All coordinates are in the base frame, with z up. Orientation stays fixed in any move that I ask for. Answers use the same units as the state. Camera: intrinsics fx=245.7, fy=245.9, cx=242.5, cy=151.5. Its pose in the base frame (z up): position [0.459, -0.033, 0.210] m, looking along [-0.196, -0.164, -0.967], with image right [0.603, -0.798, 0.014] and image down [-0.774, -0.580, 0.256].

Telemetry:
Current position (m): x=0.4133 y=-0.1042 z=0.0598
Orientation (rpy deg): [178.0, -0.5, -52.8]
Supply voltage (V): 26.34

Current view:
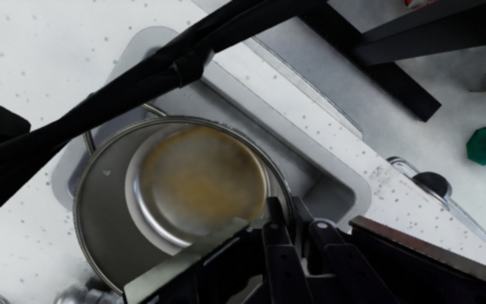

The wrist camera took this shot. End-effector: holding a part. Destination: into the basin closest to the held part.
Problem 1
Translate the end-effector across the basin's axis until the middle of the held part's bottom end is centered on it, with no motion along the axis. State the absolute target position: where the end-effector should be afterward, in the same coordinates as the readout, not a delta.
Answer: x=0.4057 y=-0.1167 z=0.0598
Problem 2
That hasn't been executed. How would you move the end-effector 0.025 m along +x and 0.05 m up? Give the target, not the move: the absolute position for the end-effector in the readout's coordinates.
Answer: x=0.4383 y=-0.1042 z=0.1098
